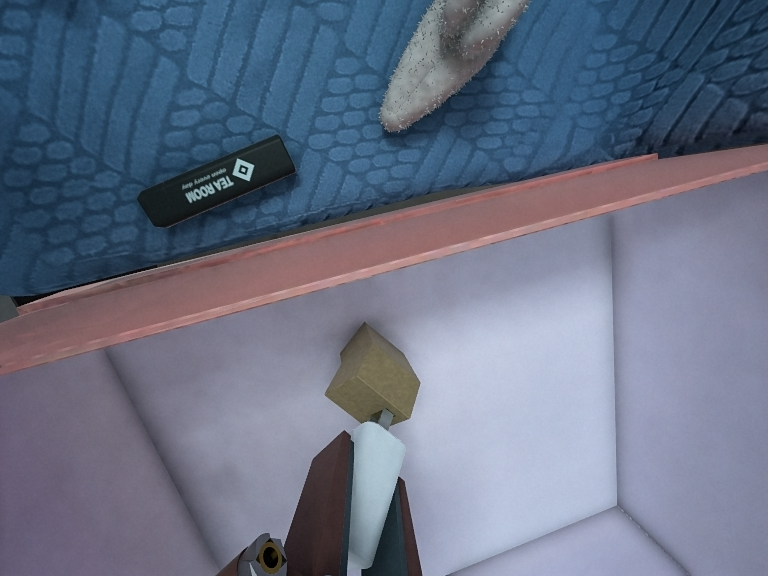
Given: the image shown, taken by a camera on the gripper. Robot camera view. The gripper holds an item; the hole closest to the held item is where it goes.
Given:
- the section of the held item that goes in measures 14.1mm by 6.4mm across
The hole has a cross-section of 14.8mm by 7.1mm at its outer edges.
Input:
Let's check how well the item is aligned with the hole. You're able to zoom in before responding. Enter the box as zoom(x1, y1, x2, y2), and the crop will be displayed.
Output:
zoom(330, 350, 480, 500)
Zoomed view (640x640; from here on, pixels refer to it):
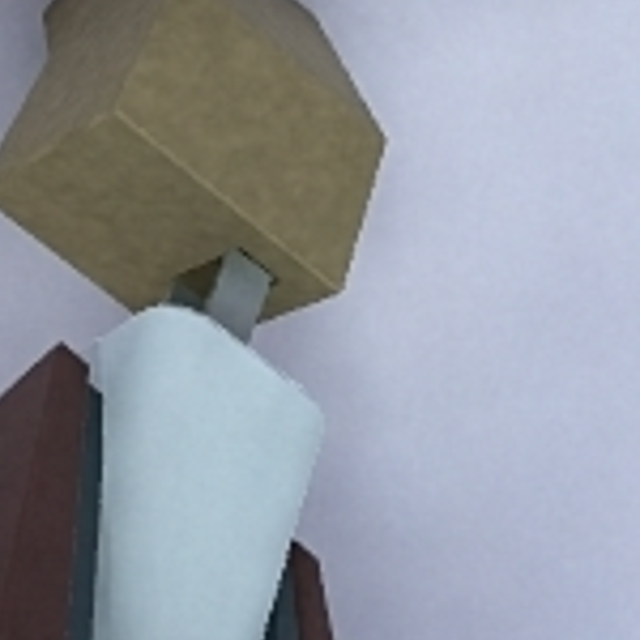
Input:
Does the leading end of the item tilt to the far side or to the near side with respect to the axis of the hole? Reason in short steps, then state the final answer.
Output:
If it were straight, the item would be seen about 61° from end-on
It's seen about 58° from end-on
Its tail end leans 61 - 58 = 3° to the near side, so its leading end points to the far side
Final answer: Far side
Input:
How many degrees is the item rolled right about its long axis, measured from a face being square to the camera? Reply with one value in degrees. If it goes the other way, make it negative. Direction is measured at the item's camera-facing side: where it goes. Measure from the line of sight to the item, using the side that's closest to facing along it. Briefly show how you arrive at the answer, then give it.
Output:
Across its leading end, its midline runs from (201, 264) to (241, 295)
Square to the camera, that would run from (197, 269) to (245, 290)
So it's rolled about 22° right
Final answer: +22
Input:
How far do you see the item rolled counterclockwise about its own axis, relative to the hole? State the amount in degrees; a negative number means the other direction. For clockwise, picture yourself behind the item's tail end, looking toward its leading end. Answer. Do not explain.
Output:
+5
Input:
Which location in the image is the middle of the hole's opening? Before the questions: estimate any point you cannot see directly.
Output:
(225, 279)
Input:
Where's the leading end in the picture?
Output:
(221, 279)
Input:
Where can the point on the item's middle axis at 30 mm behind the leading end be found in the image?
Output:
(128, 517)
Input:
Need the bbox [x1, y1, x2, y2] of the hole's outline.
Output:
[170, 247, 283, 310]
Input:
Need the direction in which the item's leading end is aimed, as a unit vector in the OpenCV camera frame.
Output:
[0.33, -0.53, 0.78]
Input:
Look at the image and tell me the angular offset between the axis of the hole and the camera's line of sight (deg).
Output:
61°
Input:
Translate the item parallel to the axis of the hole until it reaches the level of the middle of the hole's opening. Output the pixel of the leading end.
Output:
(225, 271)
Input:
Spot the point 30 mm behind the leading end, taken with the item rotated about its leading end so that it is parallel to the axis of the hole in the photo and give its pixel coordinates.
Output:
(130, 524)
